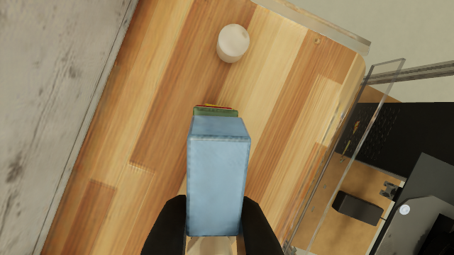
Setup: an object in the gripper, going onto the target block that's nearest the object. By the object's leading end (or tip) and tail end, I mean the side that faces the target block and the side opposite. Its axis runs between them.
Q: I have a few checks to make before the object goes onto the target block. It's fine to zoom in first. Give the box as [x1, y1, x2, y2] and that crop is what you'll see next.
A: [130, 20, 300, 190]
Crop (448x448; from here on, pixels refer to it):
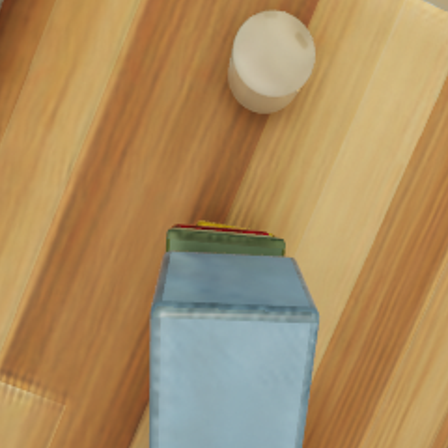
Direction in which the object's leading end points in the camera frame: [-0.08, -0.39, 0.92]
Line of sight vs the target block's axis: 14°
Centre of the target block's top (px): (217, 354)
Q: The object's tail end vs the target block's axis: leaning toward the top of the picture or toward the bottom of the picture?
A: Down
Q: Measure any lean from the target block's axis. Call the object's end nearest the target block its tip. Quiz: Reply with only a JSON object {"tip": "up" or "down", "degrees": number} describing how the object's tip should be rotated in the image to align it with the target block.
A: {"tip": "down", "degrees": 16}
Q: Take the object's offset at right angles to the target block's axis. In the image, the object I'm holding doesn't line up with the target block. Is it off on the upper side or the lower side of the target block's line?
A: lower
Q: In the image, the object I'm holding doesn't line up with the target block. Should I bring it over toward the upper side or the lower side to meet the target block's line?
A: upper
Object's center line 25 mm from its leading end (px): (225, 443)
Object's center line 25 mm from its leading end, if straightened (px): (228, 409)
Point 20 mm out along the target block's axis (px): (221, 376)
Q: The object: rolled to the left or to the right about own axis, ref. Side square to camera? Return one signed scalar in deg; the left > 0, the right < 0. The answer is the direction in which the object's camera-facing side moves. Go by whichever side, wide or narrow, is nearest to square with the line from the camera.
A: -5
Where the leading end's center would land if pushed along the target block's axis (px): (220, 361)
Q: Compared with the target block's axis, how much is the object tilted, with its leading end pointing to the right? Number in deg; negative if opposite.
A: 1
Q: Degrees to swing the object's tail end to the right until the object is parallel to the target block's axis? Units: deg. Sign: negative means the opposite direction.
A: 1
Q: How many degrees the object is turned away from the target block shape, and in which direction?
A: 2° counterclockwise
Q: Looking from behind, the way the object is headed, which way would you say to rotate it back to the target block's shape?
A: Clockwise.
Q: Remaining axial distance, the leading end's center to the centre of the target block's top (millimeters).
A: Unclear from nearly end-on: roughly 2 to 17 mm. A side view would settle it.
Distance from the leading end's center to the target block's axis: 2.0 mm
